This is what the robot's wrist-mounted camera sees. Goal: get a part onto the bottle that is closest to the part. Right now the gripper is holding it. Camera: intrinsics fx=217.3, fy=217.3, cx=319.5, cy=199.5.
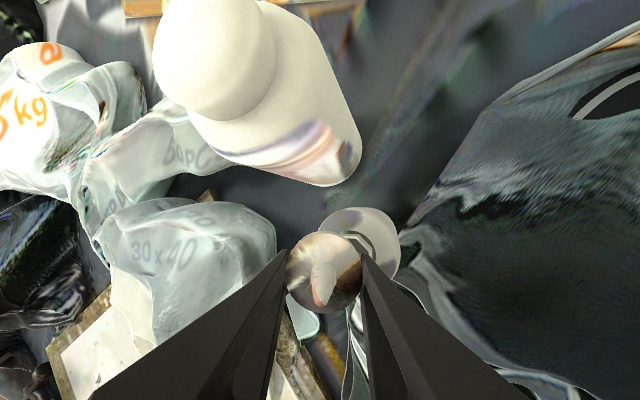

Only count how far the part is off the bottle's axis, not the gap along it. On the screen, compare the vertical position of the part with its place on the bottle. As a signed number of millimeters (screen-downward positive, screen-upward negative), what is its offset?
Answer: -2.4 mm
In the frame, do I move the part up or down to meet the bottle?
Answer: down
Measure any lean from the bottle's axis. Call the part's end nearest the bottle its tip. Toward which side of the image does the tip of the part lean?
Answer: Left
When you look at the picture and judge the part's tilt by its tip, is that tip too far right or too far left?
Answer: The tip is too far left.
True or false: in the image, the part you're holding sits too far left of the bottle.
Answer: True
